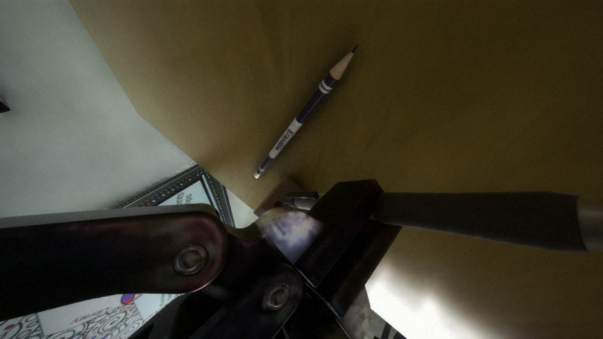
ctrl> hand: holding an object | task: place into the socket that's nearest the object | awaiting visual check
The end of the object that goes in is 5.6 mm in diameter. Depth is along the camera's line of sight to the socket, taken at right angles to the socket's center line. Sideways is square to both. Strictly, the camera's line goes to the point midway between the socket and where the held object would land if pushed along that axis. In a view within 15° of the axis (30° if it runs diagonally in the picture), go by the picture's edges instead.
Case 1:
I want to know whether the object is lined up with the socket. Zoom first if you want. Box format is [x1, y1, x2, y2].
[240, 160, 340, 260]
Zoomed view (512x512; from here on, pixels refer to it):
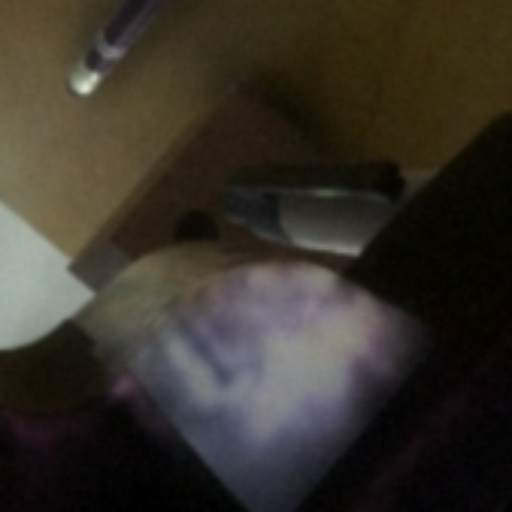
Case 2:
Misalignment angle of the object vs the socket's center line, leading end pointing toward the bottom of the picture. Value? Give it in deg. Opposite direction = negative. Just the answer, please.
-13
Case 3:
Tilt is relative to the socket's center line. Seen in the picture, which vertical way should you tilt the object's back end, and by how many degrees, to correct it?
Up, 13°
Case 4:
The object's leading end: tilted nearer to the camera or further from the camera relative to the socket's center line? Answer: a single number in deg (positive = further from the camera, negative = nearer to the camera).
7
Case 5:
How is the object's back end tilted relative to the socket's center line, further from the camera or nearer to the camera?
nearer
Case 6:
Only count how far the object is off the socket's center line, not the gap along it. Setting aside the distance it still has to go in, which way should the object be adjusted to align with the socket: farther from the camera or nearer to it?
Farther
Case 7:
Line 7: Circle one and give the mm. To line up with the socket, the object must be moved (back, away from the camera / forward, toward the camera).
Back, away from the camera, 6.8 mm
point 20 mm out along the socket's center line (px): x=239, y=208
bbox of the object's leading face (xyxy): [220, 184, 255, 222]
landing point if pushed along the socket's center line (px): x=162, y=246
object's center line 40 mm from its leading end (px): x=379, y=213
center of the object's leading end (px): x=237, y=203
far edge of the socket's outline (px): x=214, y=222
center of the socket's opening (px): x=196, y=233
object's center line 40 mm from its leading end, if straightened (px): x=378, y=122
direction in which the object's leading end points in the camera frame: [-0.46, 0.12, 0.88]
